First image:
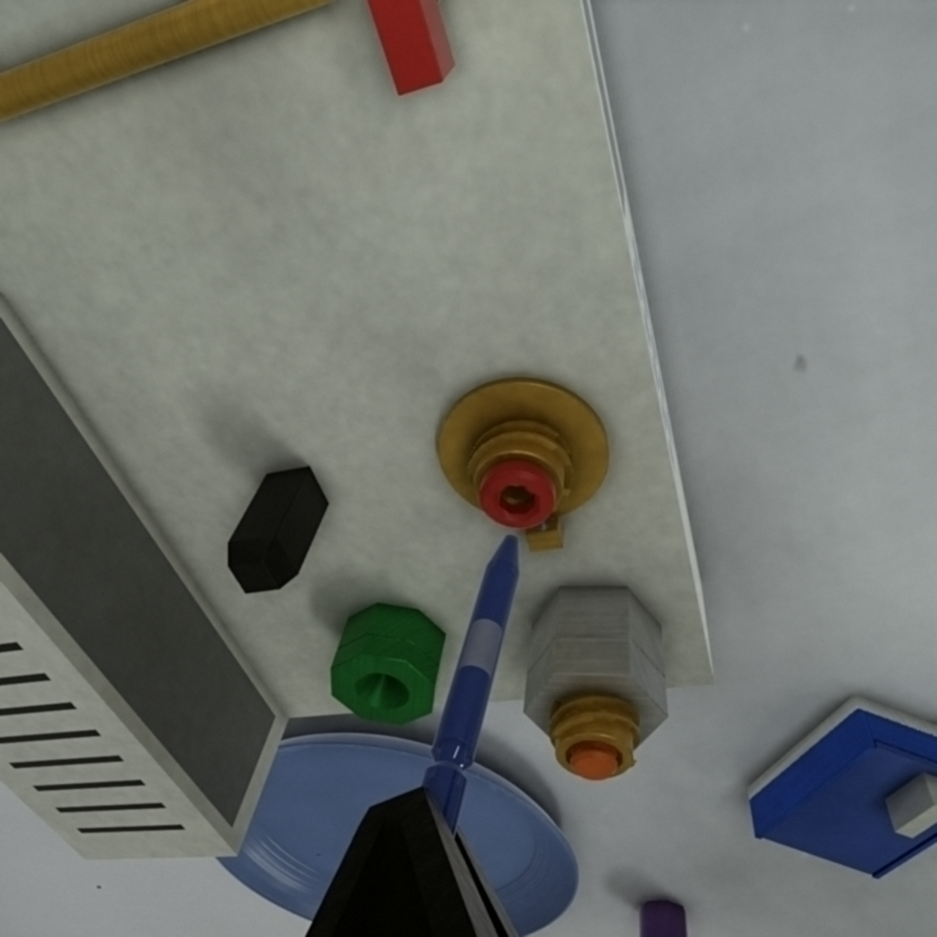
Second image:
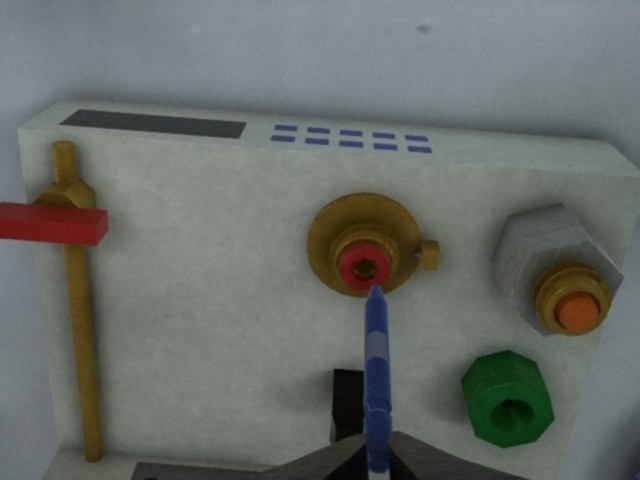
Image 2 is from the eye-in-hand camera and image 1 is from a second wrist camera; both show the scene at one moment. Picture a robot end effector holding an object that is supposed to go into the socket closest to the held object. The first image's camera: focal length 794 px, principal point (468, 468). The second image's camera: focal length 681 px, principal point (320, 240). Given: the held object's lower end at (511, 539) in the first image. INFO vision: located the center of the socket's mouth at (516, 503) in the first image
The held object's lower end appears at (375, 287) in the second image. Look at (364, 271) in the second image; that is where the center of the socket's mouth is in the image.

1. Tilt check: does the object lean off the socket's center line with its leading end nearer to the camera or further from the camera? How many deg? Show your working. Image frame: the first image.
If it were straight, the object would be seen about 42° from end-on
It's seen about 43° from end-on
Its tail end leans 43 - 42 = 1° further from the camera, so its leading end points nearer to the camera
Answer: nearer, 1°

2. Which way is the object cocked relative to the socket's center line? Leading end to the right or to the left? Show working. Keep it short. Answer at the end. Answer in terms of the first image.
Leading end at (511, 539)
50 mm back along its center line: (462, 720)
If it were straight, that would be at (485, 721)
The difference has a component of 23.8 px to the left
At about 5.46 px/mm, that's 23.8 / 5.46 = 4.4 mm
Its tail end leans asin(4.4 / 50) = 5° that way, so its leading end points to the right
Answer: right

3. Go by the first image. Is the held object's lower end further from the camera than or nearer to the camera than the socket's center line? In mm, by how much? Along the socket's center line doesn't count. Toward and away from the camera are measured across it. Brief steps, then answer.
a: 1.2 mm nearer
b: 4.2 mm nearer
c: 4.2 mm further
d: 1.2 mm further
The first image: leading end at (511, 539), socket at (516, 503)
The second image: leading end at (375, 287), socket at (364, 271)
Let g be the gap along the axis, d the offset away from the first image's camera, and s the offset to the right in the first image
s ≈ 0.1 mm
In the first image it looks 8.5 mm out along the axis: 0.64 g + 0.77 d = 8.5
In the second image it looks 3.7 mm across the axis (right is positive): 0.88 d + 0.48 s = 3.7
Solving: g = 8.3 mm, d = 4.2 mm
Answer: c
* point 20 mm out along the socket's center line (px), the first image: (508, 561)
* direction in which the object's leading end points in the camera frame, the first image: [0.22, -0.60, 0.77]
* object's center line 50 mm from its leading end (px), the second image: (377, 389)
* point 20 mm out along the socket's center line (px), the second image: (365, 300)
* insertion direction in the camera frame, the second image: [0.04, -0.44, 0.90]
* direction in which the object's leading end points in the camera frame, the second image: [0.06, -0.51, 0.86]
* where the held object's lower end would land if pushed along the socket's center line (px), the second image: (375, 276)
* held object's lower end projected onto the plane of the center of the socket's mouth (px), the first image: (514, 516)

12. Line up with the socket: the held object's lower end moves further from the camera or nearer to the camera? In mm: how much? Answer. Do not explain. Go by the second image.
nearer, 2.0 mm

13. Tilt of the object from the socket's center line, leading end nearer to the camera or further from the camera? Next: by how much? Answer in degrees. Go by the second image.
nearer, 5°
